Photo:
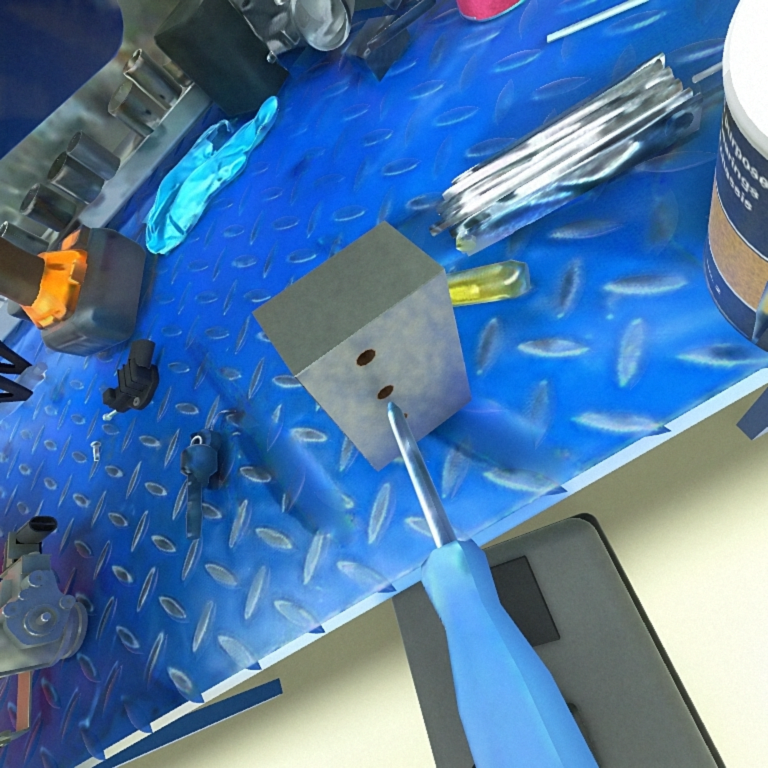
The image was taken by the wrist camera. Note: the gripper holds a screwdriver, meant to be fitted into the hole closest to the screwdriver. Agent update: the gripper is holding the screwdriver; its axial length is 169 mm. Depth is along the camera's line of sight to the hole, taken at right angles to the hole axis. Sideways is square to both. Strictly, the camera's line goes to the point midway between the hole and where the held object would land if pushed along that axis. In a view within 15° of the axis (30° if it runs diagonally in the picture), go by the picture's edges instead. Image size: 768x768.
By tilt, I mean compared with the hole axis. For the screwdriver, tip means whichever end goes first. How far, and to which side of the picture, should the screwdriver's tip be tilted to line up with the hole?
10.0° to the left
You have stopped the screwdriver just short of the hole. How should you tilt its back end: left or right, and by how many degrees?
Right, 10.0°
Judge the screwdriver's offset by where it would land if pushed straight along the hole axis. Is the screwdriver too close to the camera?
No.
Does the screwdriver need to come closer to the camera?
Yes.
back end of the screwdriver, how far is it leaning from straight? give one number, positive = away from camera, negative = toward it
-23.0°
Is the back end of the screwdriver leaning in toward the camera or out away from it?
toward
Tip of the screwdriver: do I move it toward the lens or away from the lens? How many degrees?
Toward the lens, 23.0°
